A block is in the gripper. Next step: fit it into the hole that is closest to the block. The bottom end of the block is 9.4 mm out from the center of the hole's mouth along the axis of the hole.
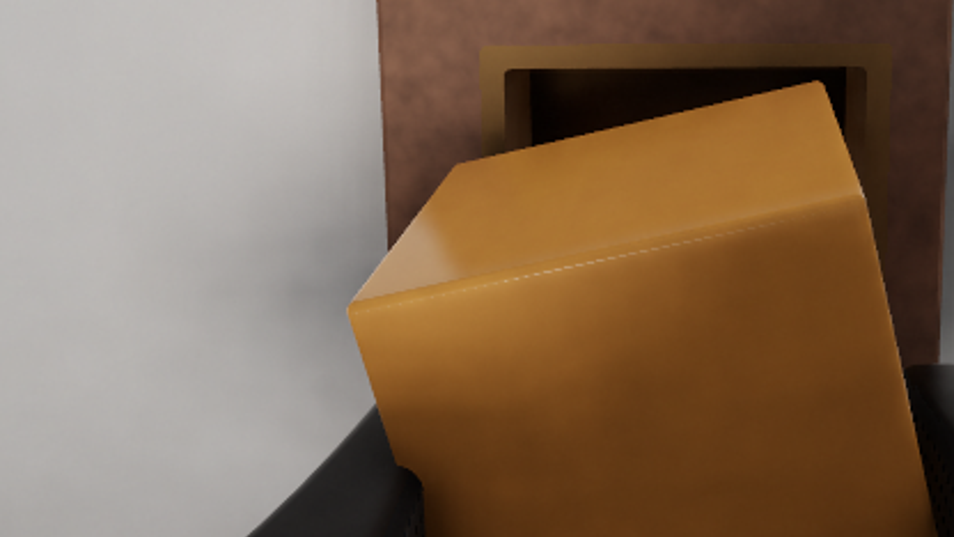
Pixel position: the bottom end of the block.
[677, 295]
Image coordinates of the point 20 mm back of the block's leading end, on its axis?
[670, 376]
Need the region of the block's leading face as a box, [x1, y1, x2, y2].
[450, 78, 896, 492]
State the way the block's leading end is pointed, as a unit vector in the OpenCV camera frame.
[0.05, -0.25, 0.97]
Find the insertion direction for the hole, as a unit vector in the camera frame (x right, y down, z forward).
[0.04, -0.18, 0.98]
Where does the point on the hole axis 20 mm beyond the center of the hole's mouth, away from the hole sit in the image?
[680, 297]
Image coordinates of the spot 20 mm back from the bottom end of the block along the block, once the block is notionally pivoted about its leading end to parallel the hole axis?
[672, 362]
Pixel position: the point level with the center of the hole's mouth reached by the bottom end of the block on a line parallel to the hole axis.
[679, 271]
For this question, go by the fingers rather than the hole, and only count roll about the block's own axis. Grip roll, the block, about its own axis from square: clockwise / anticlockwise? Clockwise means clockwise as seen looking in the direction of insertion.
anticlockwise
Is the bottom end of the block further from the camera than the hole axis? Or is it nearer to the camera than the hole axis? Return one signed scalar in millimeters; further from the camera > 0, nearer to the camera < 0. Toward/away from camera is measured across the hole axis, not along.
3.3
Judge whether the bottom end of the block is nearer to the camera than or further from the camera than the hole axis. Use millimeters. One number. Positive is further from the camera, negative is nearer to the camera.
3.3
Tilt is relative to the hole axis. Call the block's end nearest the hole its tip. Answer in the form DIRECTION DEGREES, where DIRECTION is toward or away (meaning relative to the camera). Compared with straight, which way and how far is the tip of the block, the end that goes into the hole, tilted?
toward 4
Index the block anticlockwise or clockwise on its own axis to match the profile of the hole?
clockwise
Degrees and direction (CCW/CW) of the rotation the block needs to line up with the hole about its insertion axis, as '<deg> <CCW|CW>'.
13 CW
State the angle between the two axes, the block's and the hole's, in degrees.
4°
